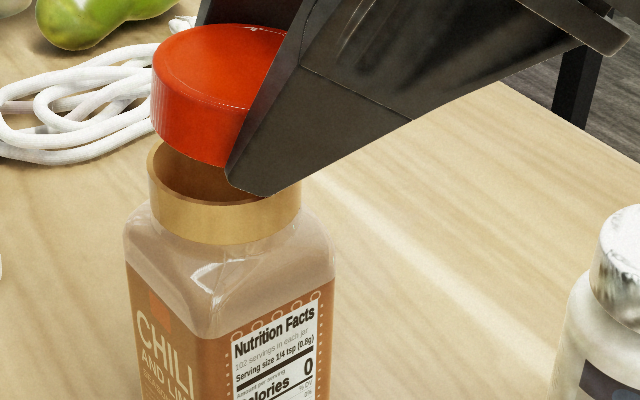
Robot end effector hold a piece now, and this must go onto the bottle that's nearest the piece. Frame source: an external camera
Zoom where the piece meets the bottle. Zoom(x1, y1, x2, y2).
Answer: zoom(120, 0, 440, 320)
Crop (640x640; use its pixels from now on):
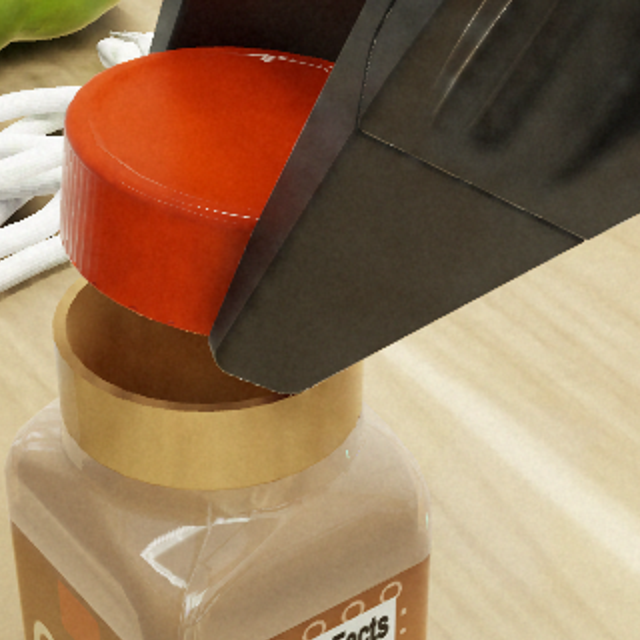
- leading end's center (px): (253, 240)
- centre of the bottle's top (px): (206, 318)
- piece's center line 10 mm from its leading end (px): (262, 163)
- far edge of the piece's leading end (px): (248, 152)
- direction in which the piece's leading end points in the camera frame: [-0.14, 0.82, 0.55]
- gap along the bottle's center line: 10 mm
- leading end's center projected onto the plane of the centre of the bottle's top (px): (255, 317)
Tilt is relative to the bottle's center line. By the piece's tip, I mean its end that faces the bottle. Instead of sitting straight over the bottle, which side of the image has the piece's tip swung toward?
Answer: Left
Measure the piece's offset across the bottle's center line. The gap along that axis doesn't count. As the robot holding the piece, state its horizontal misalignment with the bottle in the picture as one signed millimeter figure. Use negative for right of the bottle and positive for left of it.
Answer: -6 mm
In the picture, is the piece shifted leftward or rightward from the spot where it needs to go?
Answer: It's shifted rightward.
